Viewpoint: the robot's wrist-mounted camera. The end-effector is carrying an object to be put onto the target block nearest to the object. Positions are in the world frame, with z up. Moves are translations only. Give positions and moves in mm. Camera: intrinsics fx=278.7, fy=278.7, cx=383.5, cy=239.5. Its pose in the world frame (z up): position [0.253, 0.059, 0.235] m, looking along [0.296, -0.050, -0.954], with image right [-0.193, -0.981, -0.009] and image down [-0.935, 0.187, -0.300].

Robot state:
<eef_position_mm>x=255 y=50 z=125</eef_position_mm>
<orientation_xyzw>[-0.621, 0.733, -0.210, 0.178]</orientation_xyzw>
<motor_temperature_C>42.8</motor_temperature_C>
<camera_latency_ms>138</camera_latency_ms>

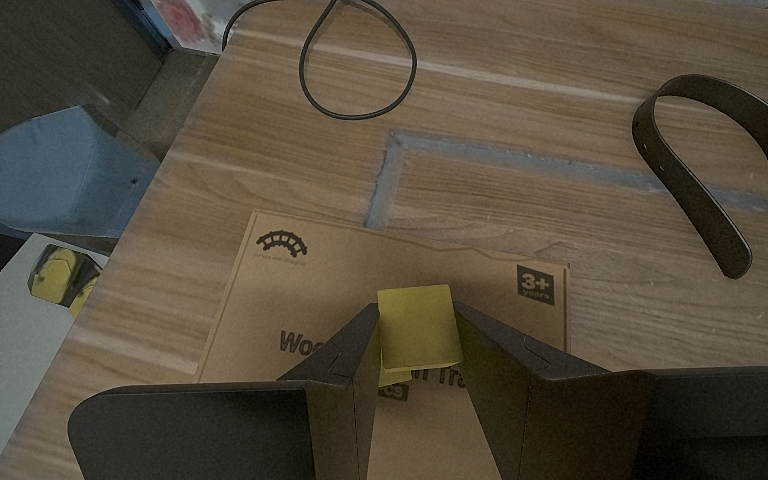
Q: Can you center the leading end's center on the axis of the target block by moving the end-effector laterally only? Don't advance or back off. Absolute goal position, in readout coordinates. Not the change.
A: x=248 y=65 z=125
